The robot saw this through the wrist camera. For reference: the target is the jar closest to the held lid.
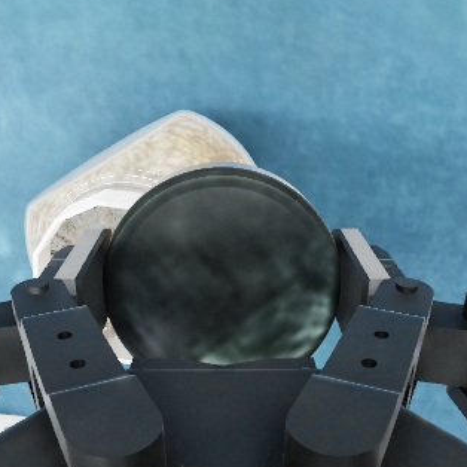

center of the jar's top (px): (116, 288)
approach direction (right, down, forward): [0.04, -0.35, 0.94]

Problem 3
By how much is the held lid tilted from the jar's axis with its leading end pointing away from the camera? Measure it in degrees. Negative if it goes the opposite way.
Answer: 9
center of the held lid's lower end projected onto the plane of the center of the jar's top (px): (223, 264)
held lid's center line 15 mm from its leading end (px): (222, 290)
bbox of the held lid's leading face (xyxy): [112, 162, 331, 371]
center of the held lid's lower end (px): (221, 272)
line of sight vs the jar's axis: 30°

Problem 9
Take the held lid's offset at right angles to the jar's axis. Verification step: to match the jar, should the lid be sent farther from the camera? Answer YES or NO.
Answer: YES

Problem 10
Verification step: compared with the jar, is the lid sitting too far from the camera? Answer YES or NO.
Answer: NO
